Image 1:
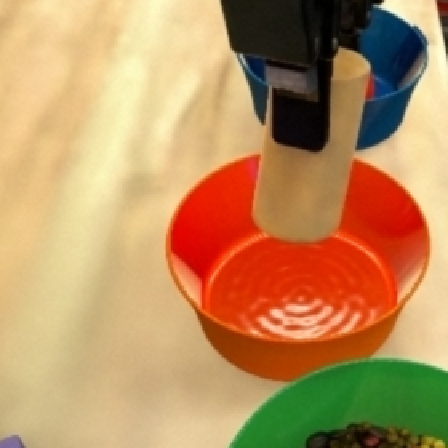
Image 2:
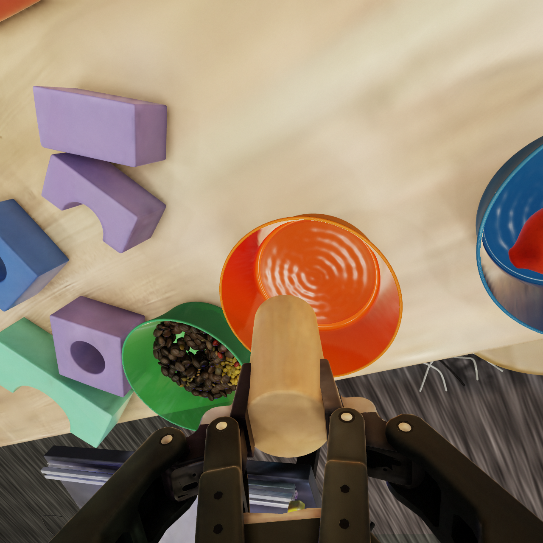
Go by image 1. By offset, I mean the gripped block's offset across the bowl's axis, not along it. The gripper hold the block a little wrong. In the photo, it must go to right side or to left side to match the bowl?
Right side

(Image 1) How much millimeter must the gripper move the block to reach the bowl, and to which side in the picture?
3.2 mm to the right

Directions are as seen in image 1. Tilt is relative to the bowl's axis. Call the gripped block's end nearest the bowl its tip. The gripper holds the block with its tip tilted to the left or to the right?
The tip is tilted to the left.

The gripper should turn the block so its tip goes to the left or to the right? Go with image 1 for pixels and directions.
So the tip goes to the right.

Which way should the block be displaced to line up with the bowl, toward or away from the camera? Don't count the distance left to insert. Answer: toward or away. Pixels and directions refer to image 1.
away

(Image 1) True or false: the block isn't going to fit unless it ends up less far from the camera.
False

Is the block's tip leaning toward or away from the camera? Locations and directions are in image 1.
It's leaning toward the camera.
